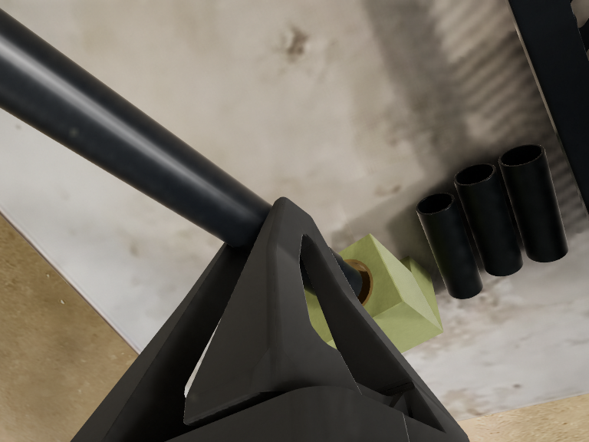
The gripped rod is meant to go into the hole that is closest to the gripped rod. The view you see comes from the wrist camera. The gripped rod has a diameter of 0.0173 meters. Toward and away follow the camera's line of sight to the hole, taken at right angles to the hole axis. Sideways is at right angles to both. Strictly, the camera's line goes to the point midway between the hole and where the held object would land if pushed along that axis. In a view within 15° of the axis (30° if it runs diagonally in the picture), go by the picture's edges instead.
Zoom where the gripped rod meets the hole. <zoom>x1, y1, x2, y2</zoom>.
<zoom>210, 160, 430, 380</zoom>
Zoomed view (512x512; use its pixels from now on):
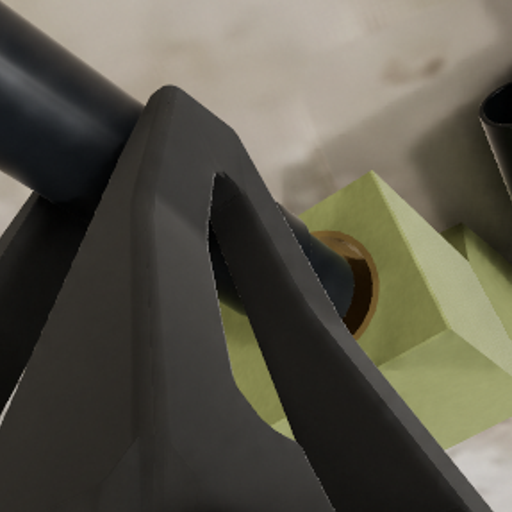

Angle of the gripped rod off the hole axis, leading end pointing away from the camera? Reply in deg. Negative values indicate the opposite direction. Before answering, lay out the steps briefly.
If it were straight, the gripped rod would be seen about 32° from end-on
It's seen about 45° from end-on
Its back end leans 45 - 32 = 13° away from the camera, so its leading end points towards the camera
So: -13

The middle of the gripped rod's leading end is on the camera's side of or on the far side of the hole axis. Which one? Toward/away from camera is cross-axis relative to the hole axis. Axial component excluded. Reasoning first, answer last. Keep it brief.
Leading end at [315, 296], hole at [316, 294]
Gap along the axis ≈ 6.8 mm
Pushed straight in, it lands at [333, 308]
Its miss has a component of 22.3 px towards the camera
Scale that way ≈ 5.22 px/mm
Offset = 22.3 / 5.22 = 4.3 mm
So: camera's side

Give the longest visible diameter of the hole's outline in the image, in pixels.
121

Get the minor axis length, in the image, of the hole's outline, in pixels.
104

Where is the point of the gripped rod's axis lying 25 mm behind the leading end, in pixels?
[212, 228]

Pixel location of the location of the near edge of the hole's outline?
[362, 324]

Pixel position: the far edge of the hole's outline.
[274, 266]

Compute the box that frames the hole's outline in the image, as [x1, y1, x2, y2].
[263, 237, 372, 353]

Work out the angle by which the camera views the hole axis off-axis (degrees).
32

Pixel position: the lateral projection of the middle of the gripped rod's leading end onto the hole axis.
[297, 281]
